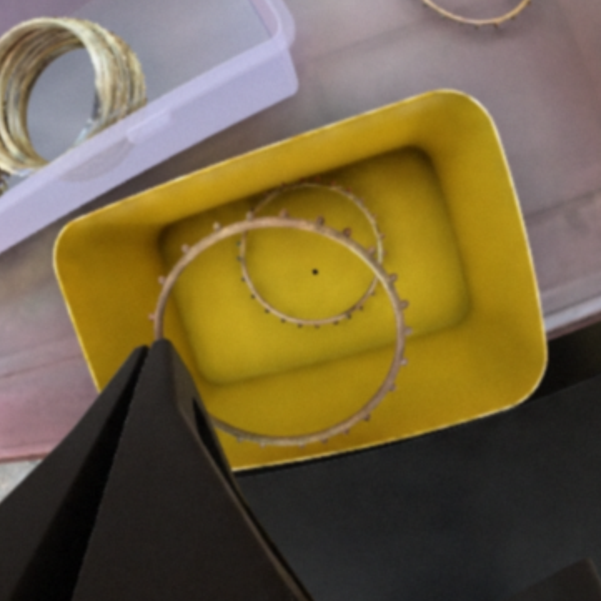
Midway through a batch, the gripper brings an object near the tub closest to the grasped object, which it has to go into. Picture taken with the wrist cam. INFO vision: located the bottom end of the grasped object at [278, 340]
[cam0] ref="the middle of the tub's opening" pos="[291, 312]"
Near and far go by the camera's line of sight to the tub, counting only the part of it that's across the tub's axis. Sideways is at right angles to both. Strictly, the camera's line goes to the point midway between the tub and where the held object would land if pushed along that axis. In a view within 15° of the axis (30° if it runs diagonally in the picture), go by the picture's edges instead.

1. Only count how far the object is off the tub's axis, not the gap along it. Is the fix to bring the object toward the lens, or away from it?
Toward the lens, 2 mm.

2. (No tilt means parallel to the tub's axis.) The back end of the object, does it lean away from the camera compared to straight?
Yes

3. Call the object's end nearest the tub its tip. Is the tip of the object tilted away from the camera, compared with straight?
No

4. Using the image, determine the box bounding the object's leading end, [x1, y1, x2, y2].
[151, 209, 409, 443]

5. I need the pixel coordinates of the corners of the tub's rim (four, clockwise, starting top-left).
[48, 235], [474, 82], [546, 392], [134, 476]

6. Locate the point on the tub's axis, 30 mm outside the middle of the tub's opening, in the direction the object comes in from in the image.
[271, 349]

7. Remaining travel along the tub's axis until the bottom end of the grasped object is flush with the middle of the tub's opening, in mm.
19 mm

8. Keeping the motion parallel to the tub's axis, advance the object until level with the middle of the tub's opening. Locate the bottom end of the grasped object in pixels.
[289, 319]
